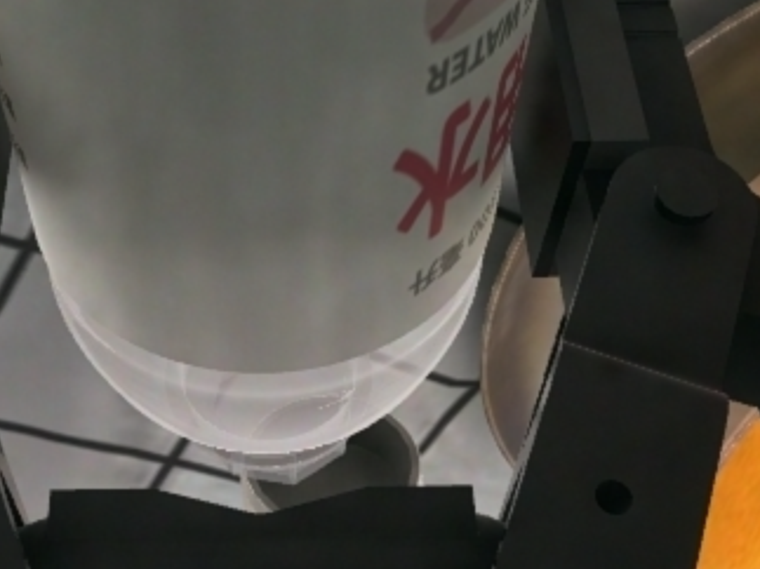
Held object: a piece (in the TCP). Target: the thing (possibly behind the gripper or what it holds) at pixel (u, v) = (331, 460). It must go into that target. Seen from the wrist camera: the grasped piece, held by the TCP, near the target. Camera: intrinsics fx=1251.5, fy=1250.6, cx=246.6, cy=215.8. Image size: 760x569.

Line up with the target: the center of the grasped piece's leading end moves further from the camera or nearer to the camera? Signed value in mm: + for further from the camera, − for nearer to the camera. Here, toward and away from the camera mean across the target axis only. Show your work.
Leading end at (276, 415), target at (331, 460)
Gap along the axis ≈ 11.1 mm
Pushed straight in, it lands at (276, 461)
Its miss has a component of 3.2 px nearer to the camera
Scale that way ≈ 4.76 px/mm
Offset = 3.2 / 4.76 = 0.7 mm
Answer: 0.7
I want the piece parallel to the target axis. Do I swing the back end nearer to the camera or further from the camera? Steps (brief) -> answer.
If it were straight, the piece would be seen about 43° from end-on
It's seen about 30° from end-on
Its back end leans 43 - 30 = 13° nearer to the camera, so its leading end points further from the camera
Answer: further
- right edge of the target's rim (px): (412, 461)
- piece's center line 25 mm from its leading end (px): (274, 326)
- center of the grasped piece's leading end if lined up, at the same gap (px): (333, 413)
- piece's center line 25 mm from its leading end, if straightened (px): (275, 297)
